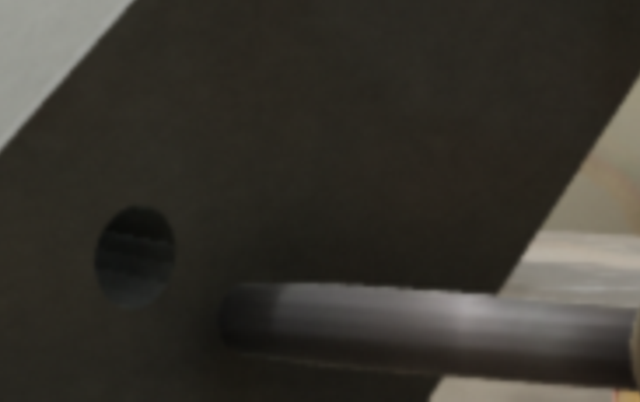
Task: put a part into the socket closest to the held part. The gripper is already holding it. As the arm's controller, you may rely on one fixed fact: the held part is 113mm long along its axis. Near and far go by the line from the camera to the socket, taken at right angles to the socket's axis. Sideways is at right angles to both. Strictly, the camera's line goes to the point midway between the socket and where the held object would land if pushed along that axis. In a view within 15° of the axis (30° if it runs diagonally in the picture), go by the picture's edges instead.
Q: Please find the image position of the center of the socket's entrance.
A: [135, 256]

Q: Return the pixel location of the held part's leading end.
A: [236, 317]

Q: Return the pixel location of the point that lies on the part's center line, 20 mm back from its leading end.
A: [446, 334]

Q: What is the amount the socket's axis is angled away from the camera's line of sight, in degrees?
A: 38

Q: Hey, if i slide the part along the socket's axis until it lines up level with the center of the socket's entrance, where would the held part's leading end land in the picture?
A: [228, 315]

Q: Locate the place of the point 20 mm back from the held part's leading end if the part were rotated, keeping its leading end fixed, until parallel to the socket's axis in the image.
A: [456, 371]

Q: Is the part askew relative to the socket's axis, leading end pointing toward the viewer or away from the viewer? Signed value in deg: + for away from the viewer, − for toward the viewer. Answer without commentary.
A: 4

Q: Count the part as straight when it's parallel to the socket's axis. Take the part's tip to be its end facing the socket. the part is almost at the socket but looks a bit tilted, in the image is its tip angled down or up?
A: its tip is angled down.

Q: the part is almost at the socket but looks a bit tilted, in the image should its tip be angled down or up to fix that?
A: its tip should be angled up.

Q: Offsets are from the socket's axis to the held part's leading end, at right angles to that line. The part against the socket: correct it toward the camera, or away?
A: toward the camera

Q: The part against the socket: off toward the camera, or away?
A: away

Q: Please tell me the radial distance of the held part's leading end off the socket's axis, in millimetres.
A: 9
